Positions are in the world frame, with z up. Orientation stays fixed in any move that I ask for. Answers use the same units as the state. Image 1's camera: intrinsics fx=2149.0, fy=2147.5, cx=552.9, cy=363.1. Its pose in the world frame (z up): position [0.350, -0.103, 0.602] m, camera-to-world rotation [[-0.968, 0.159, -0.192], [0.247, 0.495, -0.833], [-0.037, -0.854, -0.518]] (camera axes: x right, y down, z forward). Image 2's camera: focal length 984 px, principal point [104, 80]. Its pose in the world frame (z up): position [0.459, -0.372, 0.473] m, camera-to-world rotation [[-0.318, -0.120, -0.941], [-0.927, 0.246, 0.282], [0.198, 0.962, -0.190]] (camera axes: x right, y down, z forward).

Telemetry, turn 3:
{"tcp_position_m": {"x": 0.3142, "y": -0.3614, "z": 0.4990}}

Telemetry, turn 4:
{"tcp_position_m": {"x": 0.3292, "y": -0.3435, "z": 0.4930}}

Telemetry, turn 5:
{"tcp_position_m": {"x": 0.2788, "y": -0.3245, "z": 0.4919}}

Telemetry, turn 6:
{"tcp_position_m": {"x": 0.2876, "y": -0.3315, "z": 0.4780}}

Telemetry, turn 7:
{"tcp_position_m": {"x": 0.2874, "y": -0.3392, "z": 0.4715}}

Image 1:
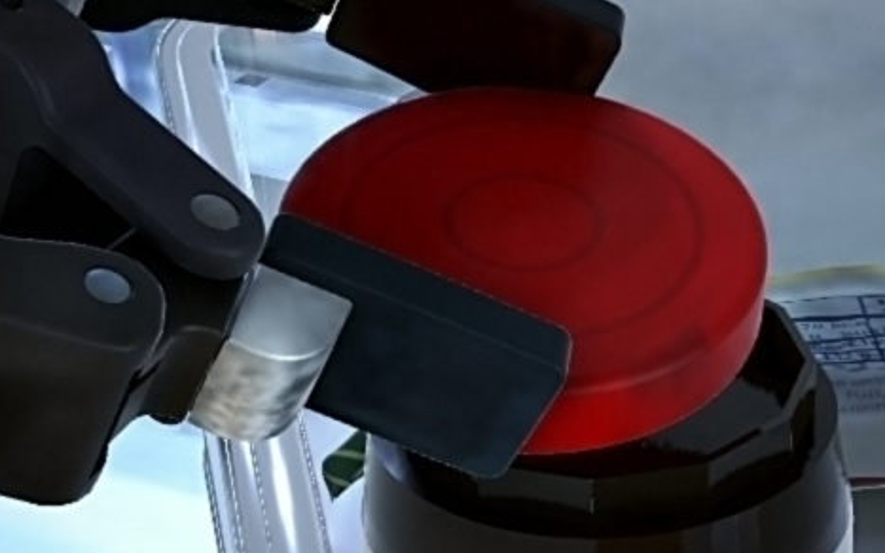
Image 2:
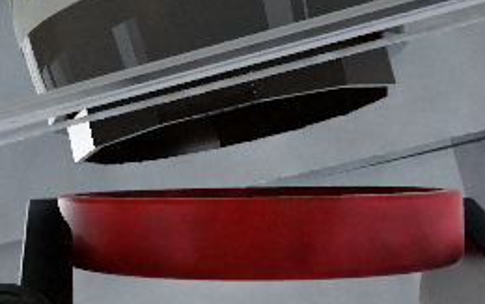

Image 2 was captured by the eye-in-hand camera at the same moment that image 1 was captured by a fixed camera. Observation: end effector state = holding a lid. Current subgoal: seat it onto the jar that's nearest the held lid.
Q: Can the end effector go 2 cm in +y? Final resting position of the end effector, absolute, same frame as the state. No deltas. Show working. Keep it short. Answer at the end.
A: Now at {"x": 0.2874, "y": -0.3392, "z": 0.4715}
Move by {"x": 0.0000, "y": 0.0200, "z": 0.0000}
x: 0.2874 + 0.0000 = 0.2874
y: -0.3392 + 0.0200 = -0.3192
z: 0.4715 + 0.0000 = 0.4715
Answer: {"x": 0.2874, "y": -0.3192, "z": 0.4715}
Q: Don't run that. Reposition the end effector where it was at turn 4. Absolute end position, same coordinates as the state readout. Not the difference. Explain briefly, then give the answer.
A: Now at {"x": 0.2874, "y": -0.3392, "z": 0.4715}
Move by {"x": 0.0418, "y": -0.0043, "z": 0.0215}
x: 0.2874 + 0.0418 = 0.3292
y: -0.3392 - 0.0043 = -0.3435
z: 0.4715 + 0.0215 = 0.4930
Answer: {"x": 0.3292, "y": -0.3435, "z": 0.4930}
